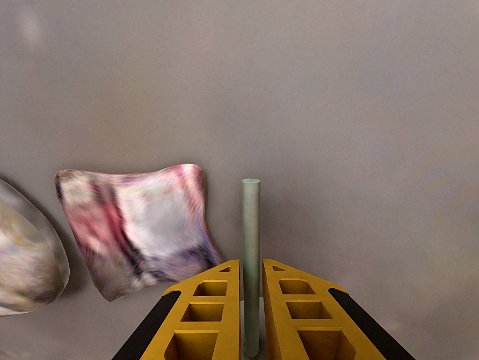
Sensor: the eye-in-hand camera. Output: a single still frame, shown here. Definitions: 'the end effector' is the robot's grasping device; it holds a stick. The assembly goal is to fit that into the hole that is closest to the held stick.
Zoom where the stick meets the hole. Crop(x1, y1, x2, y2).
crop(190, 260, 290, 360)
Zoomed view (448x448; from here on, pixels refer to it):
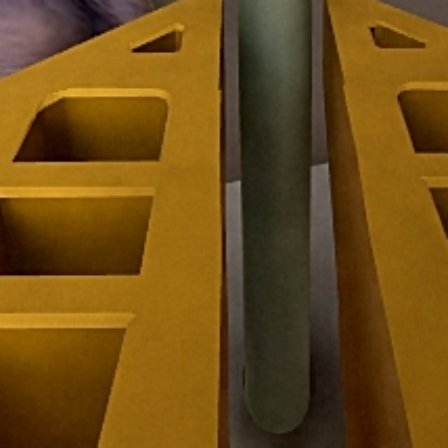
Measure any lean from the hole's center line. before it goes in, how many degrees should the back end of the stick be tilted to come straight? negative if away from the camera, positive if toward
+5°
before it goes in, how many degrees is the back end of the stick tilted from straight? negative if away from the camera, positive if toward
-5°
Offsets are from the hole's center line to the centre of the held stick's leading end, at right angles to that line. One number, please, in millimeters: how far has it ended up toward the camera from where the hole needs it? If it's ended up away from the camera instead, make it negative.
+3.7 mm
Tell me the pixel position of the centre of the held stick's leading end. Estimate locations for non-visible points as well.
x=277, y=394
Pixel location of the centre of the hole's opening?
x=279, y=376
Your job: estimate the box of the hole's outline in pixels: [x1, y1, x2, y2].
[242, 332, 316, 423]
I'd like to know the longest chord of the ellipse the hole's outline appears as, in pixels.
91 px
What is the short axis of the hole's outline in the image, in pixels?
73 px
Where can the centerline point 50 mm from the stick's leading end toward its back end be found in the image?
x=275, y=57
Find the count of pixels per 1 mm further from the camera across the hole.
9.3
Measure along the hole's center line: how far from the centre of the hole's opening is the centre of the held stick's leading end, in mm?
3.4 mm
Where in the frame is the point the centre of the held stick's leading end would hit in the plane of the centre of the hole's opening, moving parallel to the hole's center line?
x=277, y=411
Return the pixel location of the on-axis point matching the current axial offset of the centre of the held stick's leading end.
x=278, y=359
